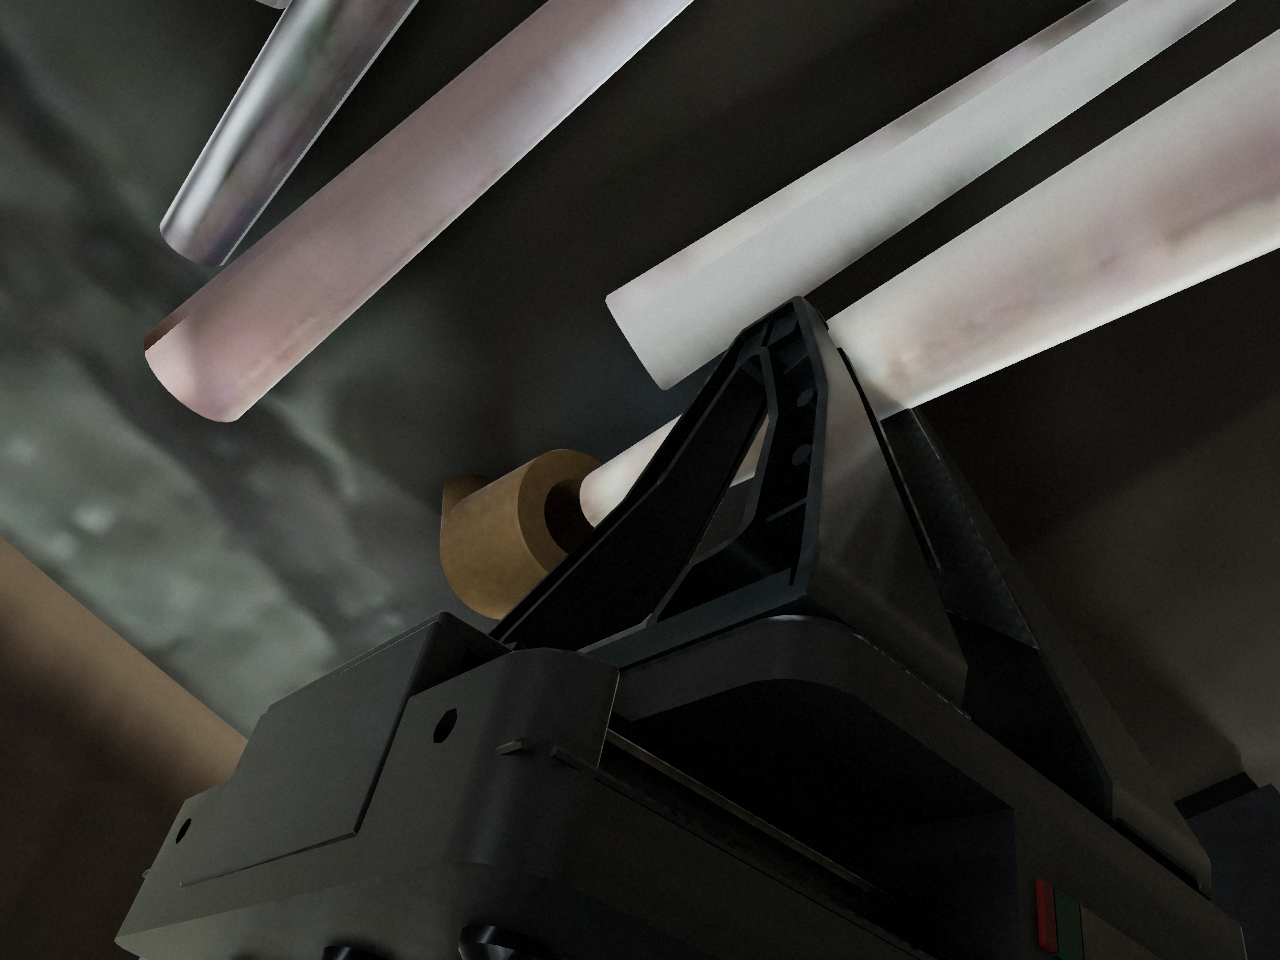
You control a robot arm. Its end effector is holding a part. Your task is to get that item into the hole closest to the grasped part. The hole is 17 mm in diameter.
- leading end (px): [604, 504]
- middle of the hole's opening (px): [578, 517]
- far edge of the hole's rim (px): [607, 504]
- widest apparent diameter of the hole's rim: 83 px
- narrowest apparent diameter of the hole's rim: 64 px
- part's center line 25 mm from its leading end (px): [693, 457]
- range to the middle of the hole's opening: 20.3 cm
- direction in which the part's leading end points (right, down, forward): [-0.64, 0.35, 0.69]
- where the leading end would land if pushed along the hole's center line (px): [560, 524]
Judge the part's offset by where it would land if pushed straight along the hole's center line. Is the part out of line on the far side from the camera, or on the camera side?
On the camera side, 5 mm.
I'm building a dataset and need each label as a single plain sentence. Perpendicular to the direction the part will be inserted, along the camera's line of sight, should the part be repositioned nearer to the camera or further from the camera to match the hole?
It should be repositioned further from the camera.
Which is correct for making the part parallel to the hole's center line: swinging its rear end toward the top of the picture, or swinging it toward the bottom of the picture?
down
